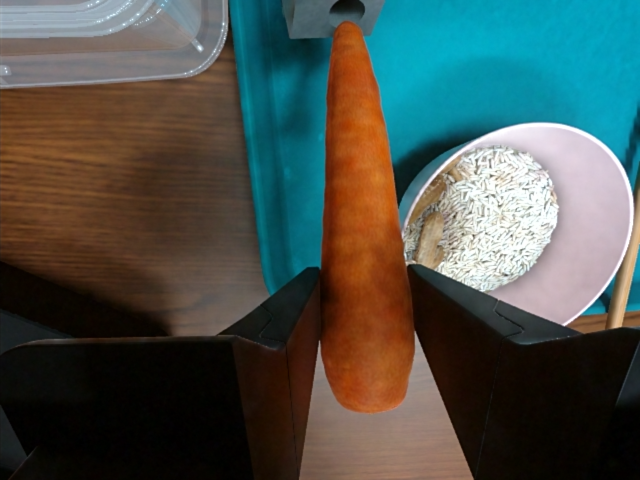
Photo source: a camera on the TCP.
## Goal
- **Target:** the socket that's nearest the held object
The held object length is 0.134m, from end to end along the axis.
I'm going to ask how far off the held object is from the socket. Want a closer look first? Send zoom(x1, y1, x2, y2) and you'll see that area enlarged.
zoom(270, 0, 430, 160)
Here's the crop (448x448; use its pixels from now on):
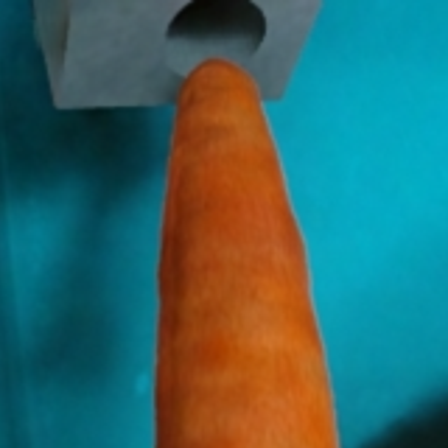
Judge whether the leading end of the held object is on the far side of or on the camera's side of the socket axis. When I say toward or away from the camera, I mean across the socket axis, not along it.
far side
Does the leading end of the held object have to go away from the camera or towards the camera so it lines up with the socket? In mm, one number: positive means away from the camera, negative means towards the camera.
-2
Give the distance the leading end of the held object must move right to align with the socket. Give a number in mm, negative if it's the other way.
1
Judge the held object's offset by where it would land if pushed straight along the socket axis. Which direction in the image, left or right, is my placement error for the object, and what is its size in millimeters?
Left, 1 mm
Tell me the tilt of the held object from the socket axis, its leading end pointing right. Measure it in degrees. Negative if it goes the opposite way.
8.6
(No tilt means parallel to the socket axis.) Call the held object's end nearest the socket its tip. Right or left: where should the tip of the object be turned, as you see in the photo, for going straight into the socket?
left
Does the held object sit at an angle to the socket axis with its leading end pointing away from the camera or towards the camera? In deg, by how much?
away, 2.4 degrees
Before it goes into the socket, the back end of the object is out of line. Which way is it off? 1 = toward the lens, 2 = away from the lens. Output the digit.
1
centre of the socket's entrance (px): x=214, y=37
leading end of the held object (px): x=215, y=67
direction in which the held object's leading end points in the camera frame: [-0.04, -0.99, 0.16]
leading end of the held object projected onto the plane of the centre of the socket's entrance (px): x=211, y=52
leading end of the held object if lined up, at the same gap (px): x=217, y=51
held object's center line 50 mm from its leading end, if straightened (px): x=300, y=422
